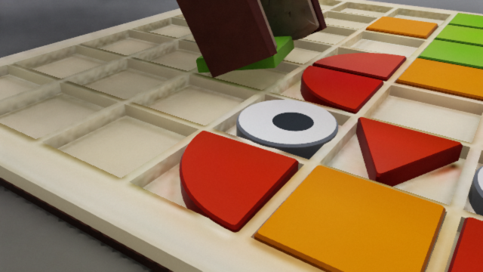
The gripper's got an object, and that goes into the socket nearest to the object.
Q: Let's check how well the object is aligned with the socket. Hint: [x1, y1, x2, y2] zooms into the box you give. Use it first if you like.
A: [160, 0, 360, 200]
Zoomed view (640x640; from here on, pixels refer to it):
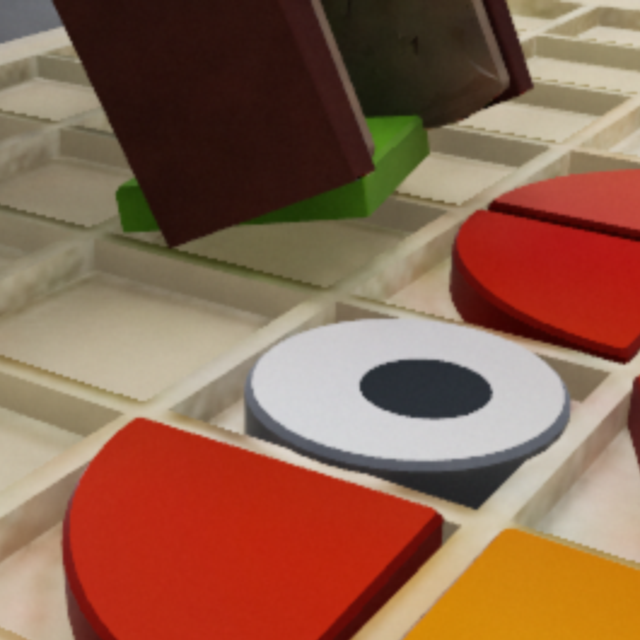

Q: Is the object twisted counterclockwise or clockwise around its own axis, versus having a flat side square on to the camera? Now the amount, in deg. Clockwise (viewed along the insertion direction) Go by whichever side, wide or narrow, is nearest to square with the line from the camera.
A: 21° clockwise

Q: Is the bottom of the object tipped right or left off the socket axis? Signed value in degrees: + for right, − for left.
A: 9

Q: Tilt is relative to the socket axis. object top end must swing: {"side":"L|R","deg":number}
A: {"side":"R","deg":9}

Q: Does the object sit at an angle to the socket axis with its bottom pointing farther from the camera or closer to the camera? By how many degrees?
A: 6° closer

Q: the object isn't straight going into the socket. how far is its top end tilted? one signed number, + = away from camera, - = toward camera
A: +6°

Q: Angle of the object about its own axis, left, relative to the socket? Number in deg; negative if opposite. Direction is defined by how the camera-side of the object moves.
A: -14

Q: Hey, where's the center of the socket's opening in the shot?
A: (282, 221)

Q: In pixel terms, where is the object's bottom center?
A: (282, 190)

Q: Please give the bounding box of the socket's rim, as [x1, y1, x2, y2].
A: [106, 167, 450, 288]

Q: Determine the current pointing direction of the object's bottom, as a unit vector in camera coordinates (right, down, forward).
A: [0.15, 0.91, 0.38]

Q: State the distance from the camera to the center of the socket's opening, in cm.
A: 14.6 cm

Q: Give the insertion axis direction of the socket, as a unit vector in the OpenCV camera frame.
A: [-0.01, 0.87, 0.49]

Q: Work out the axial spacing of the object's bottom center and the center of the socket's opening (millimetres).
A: 3.5

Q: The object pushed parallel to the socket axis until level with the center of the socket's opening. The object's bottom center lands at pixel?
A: (282, 222)

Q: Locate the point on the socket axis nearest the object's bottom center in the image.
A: (282, 189)
